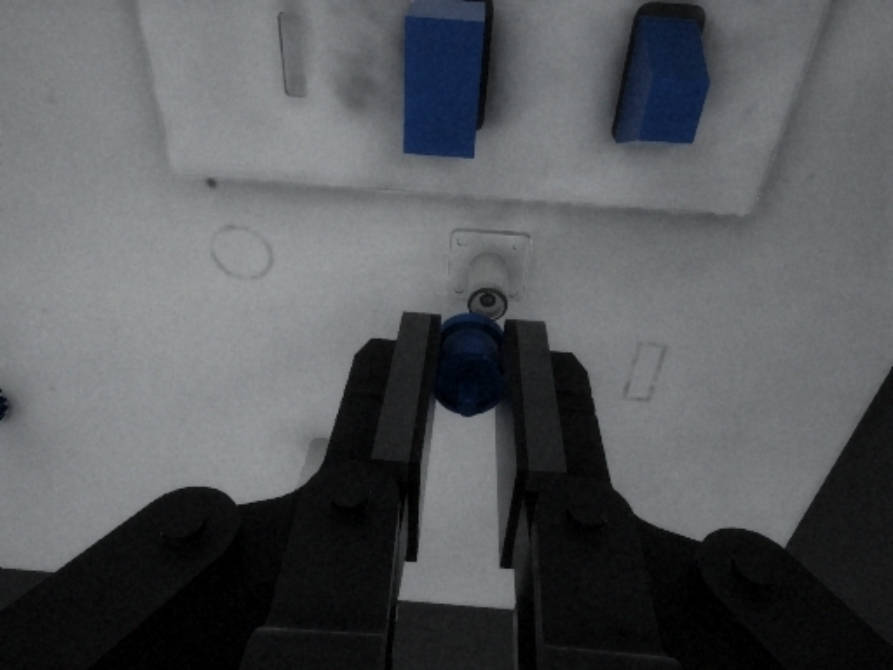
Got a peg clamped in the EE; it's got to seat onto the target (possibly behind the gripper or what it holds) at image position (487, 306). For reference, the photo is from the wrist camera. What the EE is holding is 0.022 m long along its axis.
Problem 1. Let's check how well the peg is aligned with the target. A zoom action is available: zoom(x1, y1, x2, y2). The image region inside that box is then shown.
zoom(380, 260, 590, 470)
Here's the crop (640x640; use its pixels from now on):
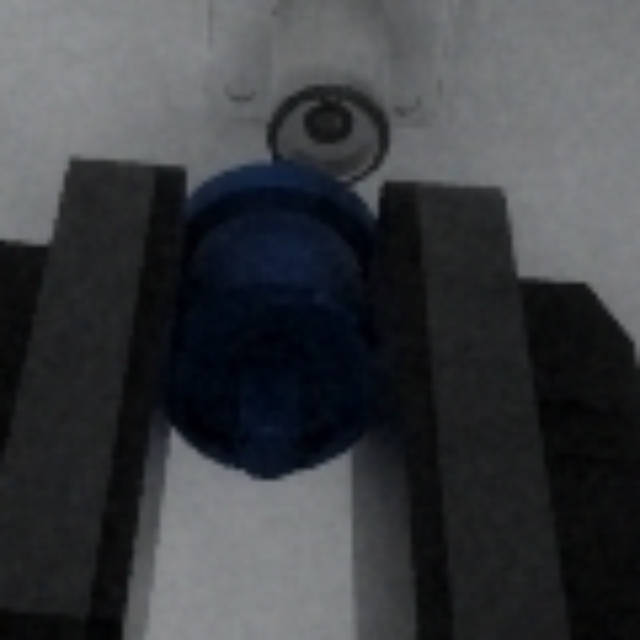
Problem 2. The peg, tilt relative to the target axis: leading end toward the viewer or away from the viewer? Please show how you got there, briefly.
Leading end at (274, 257)
20 mm back along its center line: (268, 435)
If it were straight, that would be at (264, 473)
The difference has a component of 35.6 px toward the viewer
At about 13.3 px/mm, that's 35.6 / 13.3 = 2.7 mm
Its rear end leans asin(2.7 / 20) = 8° that way, so its leading end points away from the viewer
Final answer: Away
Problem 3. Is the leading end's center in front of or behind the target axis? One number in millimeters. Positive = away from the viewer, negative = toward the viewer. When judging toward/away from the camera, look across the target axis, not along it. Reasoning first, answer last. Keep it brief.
Leading end at (274, 257), target at (328, 141)
Gap along the axis ≈ 11.0 mm
Pushed straight on, it lands at (278, 160)
Its miss has a component of 20.0 px away from the viewer
Scale that way ≈ 12.17 px/mm
Offset = 20.0 / 12.17 = 1.6 mm
Final answer: 1.6
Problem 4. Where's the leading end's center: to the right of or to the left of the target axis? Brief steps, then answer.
Leading end at (274, 257), target at (328, 141)
Gap along the axis ≈ 11.0 mm
Pushed straight on, it lands at (278, 160)
Its miss has a component of 49.9 px to the left
Scale that way ≈ 14.7 px/mm
Offset = 49.9 / 14.7 = 3.4 mm
Final answer: Left
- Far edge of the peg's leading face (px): (272, 352)
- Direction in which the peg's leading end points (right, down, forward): [0.05, -0.48, 0.88]
